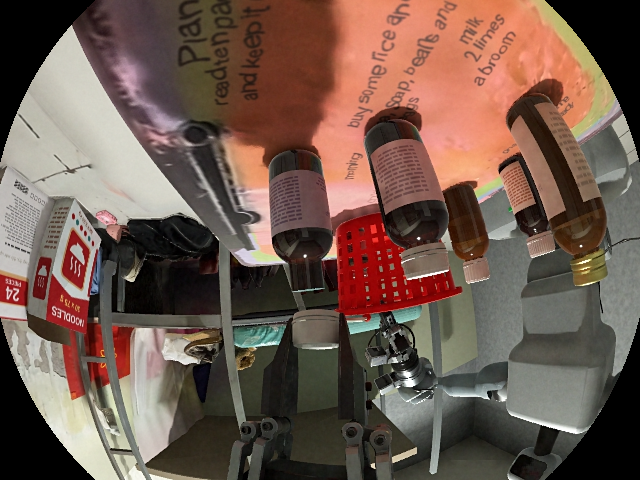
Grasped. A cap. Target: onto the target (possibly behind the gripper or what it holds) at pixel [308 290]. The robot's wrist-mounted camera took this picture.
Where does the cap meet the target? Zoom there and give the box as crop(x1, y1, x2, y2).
crop(250, 260, 360, 370)
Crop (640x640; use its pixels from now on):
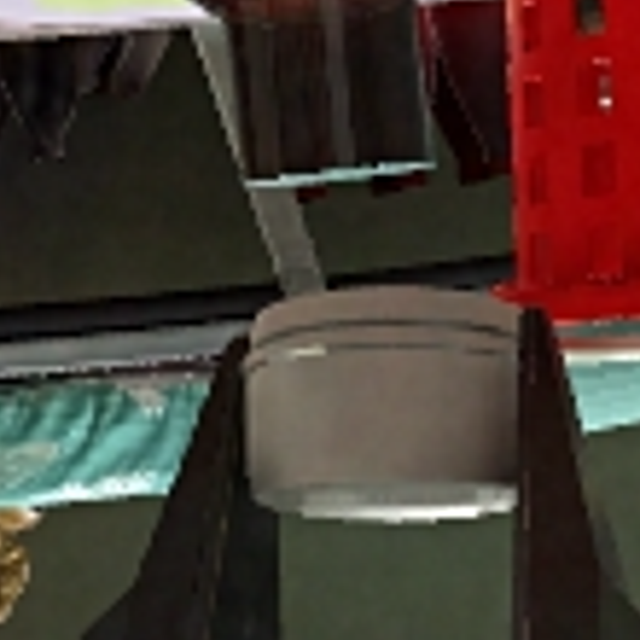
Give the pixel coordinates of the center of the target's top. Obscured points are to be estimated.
(338, 175)
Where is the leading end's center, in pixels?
(392, 324)
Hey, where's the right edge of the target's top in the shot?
(435, 163)
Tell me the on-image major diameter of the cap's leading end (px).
279 px
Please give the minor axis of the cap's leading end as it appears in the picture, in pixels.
74 px
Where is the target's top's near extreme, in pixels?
(336, 170)
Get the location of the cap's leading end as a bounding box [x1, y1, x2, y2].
[253, 283, 532, 357]
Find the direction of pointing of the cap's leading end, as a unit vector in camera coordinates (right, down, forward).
[-0.01, -0.82, 0.57]
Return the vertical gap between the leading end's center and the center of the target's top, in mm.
17 mm
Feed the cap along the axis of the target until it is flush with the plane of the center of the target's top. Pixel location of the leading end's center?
(373, 165)
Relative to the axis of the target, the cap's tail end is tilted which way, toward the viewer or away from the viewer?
toward
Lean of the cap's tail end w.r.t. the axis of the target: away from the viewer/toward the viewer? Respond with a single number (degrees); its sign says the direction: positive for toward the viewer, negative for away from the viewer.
19
